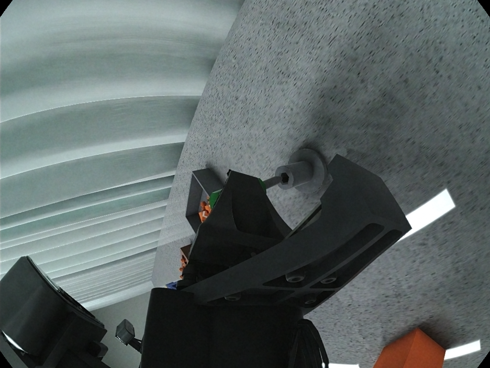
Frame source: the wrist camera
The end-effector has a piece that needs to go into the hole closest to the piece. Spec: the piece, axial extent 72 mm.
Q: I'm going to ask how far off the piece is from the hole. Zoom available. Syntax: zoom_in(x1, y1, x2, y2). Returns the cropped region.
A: zoom_in(220, 130, 320, 230)
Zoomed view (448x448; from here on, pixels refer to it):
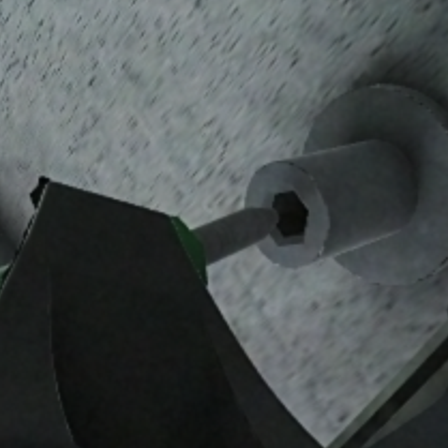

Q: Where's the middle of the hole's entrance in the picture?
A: (284, 215)

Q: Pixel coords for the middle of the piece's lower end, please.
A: (273, 216)

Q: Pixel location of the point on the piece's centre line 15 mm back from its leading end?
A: (228, 235)

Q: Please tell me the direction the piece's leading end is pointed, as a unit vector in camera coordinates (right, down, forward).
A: [0.68, -0.26, 0.69]

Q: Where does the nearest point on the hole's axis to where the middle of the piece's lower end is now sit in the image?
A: (266, 220)

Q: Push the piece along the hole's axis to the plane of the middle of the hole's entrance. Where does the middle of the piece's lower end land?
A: (290, 210)

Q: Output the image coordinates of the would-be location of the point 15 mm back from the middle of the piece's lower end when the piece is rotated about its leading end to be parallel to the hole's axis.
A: (220, 231)

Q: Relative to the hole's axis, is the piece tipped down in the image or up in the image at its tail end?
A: down

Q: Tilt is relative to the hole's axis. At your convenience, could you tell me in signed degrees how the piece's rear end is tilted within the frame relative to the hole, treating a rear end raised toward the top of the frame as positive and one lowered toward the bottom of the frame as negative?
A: -4°

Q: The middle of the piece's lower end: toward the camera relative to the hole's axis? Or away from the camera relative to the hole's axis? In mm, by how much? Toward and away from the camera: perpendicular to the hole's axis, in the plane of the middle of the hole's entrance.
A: 1.9 mm toward

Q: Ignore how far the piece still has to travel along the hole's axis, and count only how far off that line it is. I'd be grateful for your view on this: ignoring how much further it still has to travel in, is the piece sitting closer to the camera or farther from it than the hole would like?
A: closer

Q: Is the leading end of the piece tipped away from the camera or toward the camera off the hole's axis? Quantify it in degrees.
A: 6° away

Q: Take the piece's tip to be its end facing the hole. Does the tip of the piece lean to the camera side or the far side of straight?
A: It leans to the far side, by 6°.
